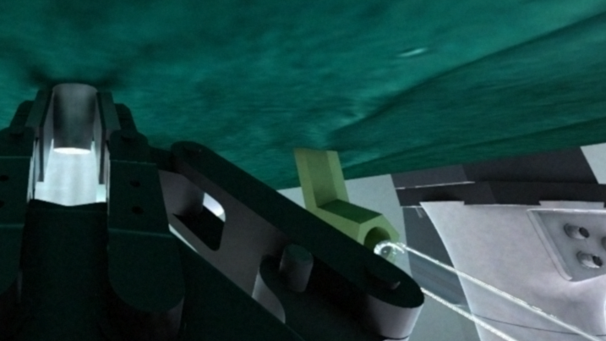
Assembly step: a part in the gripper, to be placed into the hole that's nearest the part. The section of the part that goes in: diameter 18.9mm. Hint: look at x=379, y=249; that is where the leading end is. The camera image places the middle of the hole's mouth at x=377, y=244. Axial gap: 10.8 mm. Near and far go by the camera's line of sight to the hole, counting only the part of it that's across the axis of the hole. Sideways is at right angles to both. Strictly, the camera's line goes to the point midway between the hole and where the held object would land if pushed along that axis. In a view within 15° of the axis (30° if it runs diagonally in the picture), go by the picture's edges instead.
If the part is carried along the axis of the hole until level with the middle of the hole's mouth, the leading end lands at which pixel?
x=361, y=241
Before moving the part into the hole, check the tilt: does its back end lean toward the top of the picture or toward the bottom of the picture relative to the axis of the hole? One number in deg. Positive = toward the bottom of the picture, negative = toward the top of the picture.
5
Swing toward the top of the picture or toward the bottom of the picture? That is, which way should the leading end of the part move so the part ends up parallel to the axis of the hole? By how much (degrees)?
5° down
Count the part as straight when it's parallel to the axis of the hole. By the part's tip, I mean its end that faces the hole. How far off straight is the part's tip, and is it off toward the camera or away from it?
2°, away from the camera
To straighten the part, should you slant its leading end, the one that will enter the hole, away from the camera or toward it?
toward
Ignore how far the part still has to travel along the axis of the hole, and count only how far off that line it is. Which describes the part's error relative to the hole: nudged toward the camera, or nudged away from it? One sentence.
It's nudged toward the camera.
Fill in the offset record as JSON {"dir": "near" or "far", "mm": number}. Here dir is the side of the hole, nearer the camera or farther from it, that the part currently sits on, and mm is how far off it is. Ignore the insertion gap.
{"dir": "near", "mm": 13.4}
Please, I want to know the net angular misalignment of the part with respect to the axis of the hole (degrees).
5
